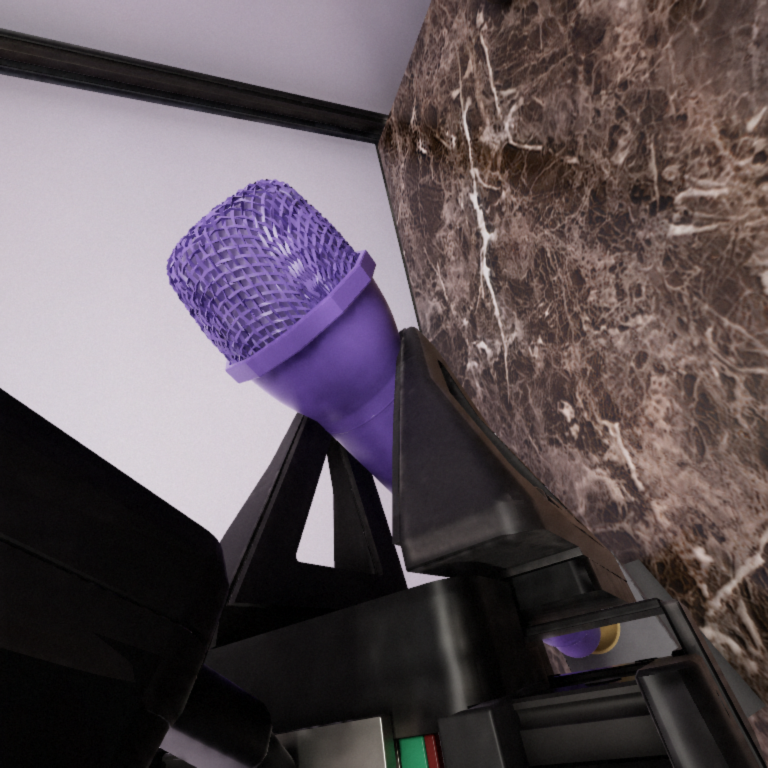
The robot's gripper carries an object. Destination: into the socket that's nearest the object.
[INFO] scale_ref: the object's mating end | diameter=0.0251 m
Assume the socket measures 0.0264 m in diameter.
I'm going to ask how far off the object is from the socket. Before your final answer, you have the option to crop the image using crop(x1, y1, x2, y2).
crop(510, 550, 660, 700)
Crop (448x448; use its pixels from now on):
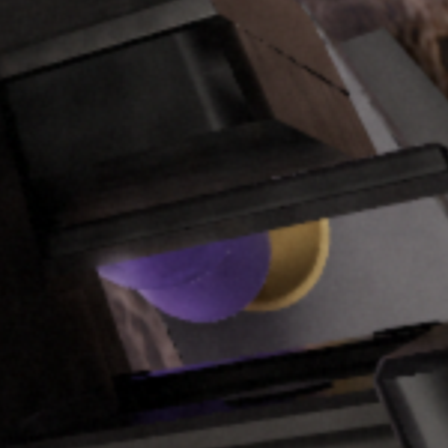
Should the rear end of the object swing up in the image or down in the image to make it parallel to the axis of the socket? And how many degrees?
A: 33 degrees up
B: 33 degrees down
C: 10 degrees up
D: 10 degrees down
D
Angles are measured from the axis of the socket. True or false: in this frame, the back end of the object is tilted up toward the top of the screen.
True
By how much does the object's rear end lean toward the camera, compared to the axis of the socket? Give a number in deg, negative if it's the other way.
-9
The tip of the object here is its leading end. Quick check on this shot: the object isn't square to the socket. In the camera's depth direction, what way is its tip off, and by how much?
Toward the camera, 9°
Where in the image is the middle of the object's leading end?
(193, 240)
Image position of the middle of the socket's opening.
(236, 212)
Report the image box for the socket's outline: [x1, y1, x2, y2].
[157, 130, 321, 302]
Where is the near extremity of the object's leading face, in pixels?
(267, 284)
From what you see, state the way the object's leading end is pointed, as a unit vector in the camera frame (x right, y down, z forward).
[0.58, 0.70, 0.41]
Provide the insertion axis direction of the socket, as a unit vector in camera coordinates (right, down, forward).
[0.60, 0.54, 0.59]
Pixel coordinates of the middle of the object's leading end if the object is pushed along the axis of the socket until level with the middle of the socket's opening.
(222, 256)
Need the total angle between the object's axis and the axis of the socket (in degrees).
14 degrees
